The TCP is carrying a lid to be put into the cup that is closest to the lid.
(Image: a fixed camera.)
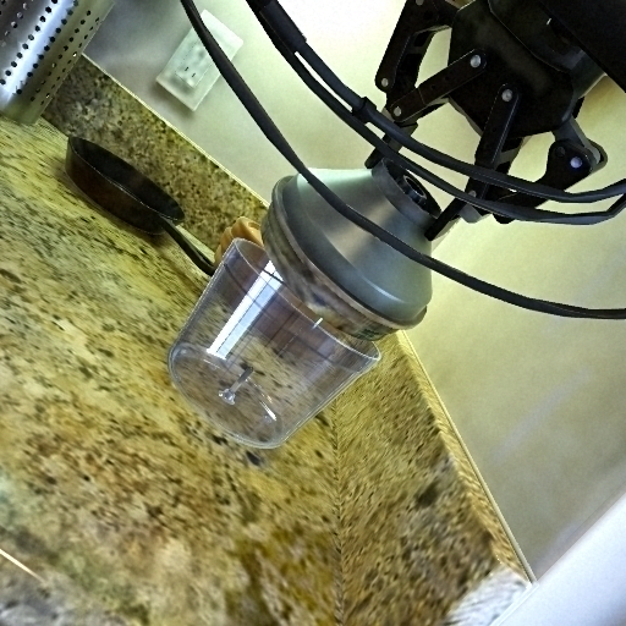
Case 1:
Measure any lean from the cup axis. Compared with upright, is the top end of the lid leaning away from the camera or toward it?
toward
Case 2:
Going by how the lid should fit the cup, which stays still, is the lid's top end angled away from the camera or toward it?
The top end is angled 17 degrees toward the camera.
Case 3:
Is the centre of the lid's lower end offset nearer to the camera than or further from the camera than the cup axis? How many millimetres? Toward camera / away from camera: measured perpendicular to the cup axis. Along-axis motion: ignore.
Can't tell exactly from this view: somewhere between 11 mm nearer and 11 mm further. A closer look or another angle would help.
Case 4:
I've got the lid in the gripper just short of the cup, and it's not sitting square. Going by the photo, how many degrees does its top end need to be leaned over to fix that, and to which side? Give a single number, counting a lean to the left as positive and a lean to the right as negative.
5°
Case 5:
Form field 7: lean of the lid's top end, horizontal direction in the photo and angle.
Right, 5°
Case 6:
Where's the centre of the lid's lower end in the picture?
(328, 273)
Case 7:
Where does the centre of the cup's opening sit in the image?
(309, 297)
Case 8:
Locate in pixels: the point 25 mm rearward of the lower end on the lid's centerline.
(351, 250)
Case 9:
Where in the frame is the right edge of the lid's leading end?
(388, 332)
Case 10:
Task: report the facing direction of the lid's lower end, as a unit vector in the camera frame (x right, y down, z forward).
[-0.64, 0.62, 0.46]
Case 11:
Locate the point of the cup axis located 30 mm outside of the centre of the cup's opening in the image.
(335, 265)
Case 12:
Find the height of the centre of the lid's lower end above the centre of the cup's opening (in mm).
22
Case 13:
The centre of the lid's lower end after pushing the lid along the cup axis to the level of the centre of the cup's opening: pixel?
(308, 297)
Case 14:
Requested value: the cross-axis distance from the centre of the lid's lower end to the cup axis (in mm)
0
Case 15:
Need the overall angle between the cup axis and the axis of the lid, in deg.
18
